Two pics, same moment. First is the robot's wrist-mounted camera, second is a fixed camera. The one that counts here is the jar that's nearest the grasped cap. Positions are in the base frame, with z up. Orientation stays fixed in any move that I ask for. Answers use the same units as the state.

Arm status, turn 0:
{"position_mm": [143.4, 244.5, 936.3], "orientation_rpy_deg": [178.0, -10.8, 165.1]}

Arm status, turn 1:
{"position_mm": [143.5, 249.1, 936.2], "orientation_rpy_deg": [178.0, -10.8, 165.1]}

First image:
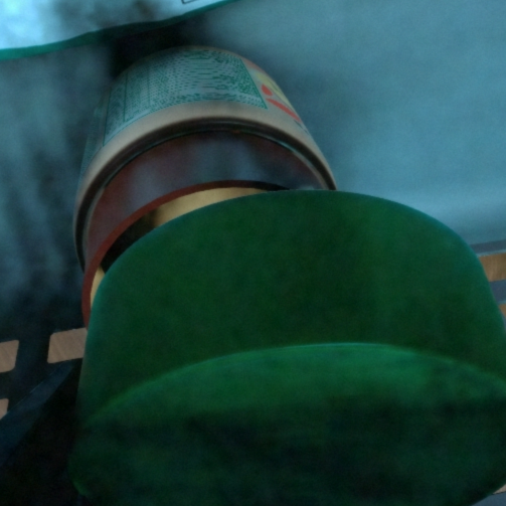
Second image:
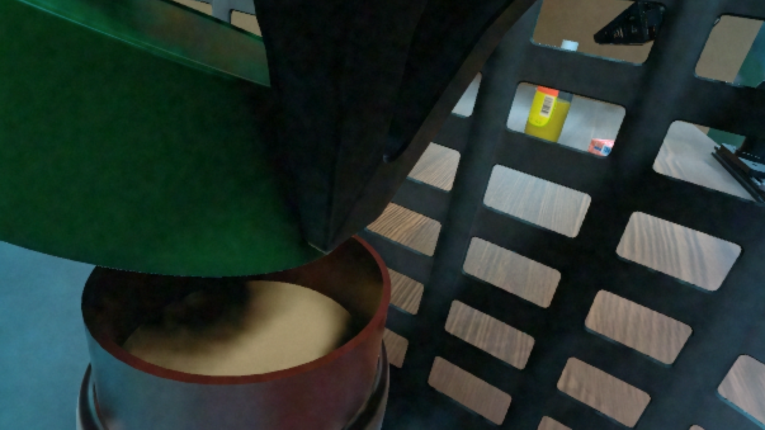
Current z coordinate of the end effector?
936.2 mm
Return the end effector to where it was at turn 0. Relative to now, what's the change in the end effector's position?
[-0.1, -4.6, 0.1]
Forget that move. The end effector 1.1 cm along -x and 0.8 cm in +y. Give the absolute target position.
[132.5, 257.1, 936.2]
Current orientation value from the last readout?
[178.0, -10.8, 165.1]
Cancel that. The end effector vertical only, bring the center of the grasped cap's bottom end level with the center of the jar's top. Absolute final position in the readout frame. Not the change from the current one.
[143.5, 249.1, 912.1]
